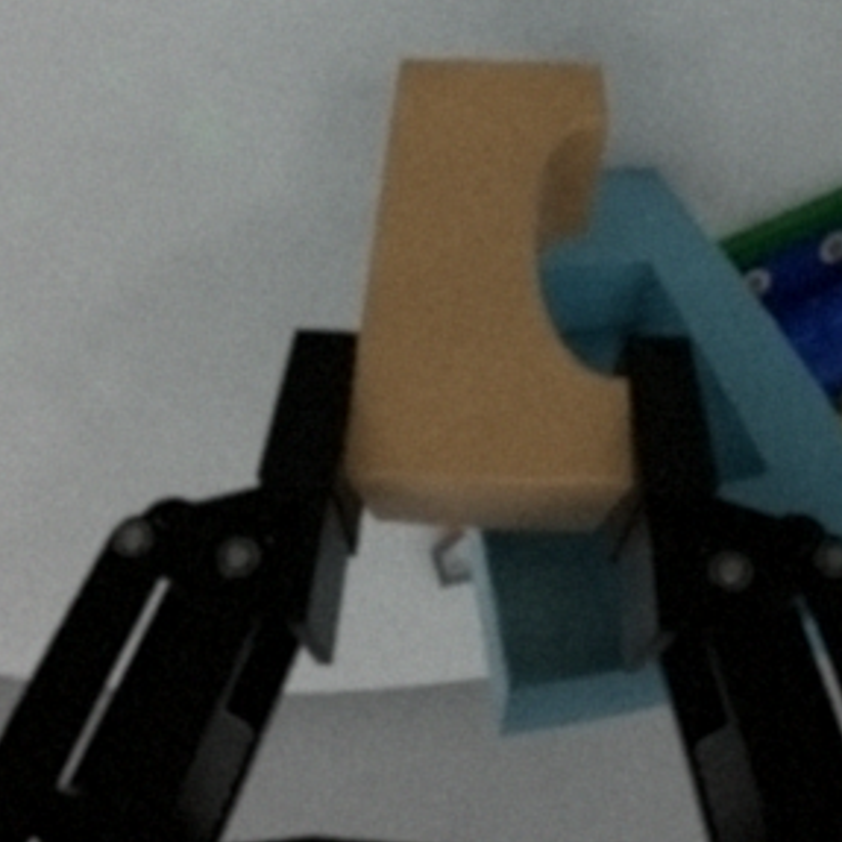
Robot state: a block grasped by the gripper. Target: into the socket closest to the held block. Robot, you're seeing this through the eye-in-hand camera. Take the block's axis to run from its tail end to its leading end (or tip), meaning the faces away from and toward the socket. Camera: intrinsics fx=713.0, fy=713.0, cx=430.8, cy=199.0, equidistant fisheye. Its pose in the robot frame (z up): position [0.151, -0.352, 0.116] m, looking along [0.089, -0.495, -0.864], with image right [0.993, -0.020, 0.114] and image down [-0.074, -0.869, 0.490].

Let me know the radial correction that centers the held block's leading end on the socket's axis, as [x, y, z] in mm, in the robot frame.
[26.3, 0.0, -6.4]

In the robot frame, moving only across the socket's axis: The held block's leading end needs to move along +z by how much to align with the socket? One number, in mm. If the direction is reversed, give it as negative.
-6

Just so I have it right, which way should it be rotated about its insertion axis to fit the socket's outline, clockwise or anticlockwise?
Anticlockwise

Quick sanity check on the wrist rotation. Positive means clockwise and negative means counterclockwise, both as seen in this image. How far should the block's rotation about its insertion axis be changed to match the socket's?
-11°

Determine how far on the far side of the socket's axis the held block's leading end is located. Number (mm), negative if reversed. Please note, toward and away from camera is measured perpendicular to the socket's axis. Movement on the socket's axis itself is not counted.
-15

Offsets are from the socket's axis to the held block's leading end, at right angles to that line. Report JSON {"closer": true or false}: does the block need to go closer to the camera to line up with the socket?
{"closer": false}

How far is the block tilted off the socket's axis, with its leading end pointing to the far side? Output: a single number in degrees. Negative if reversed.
24

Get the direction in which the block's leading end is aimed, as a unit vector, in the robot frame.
[0.08, -0.91, -0.40]

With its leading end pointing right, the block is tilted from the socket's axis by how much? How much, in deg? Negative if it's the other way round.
-3

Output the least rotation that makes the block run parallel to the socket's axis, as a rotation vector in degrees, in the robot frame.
[-24, 0, -5]

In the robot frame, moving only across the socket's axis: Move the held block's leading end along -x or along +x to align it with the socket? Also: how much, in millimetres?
26 mm +x

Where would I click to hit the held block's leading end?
(492, 335)

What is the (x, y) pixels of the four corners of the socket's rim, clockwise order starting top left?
(513, 273), (649, 260), (771, 473), (590, 509)

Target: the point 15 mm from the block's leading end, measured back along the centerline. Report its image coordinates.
(494, 287)

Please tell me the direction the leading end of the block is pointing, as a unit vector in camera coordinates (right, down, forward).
[0.06, 0.59, 0.81]

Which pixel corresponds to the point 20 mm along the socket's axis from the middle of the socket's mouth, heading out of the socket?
(644, 270)

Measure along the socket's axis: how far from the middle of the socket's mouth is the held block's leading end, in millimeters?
16 mm

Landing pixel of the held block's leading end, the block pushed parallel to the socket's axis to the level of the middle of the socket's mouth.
(489, 406)
